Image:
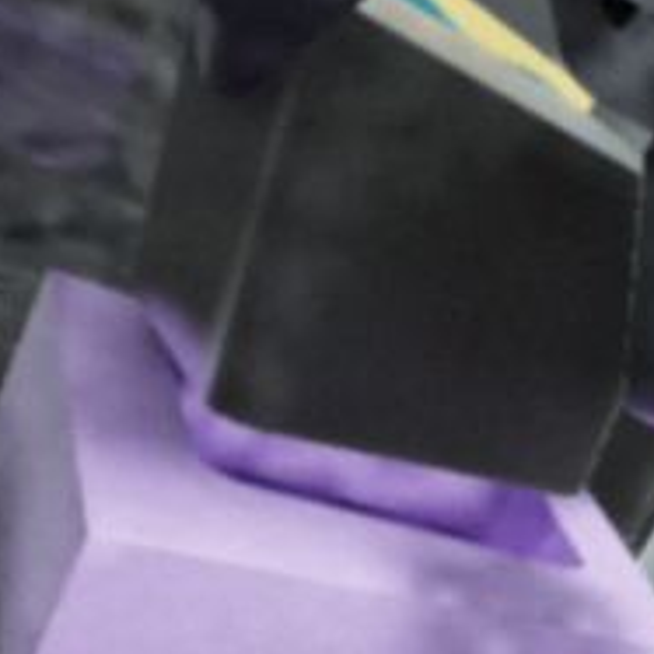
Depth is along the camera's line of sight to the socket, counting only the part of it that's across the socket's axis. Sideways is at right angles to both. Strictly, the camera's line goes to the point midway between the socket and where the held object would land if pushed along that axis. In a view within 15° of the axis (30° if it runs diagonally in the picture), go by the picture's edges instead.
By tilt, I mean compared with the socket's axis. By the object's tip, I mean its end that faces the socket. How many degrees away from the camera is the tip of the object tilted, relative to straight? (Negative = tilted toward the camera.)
2°
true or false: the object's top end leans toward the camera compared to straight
true
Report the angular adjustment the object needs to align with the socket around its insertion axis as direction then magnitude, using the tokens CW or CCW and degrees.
CW 7
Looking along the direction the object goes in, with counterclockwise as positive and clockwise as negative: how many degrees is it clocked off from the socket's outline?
7°
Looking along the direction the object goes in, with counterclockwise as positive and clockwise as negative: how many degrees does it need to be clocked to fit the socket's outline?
-7°
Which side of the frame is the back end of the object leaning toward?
Left
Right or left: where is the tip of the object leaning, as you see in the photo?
right
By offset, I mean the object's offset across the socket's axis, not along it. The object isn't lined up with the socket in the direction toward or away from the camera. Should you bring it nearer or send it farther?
Nearer
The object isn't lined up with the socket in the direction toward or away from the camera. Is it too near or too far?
Too far
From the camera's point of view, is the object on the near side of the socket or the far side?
The far side.
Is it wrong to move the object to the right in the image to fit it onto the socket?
No
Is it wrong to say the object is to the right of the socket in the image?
Yes
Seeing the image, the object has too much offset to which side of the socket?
The left
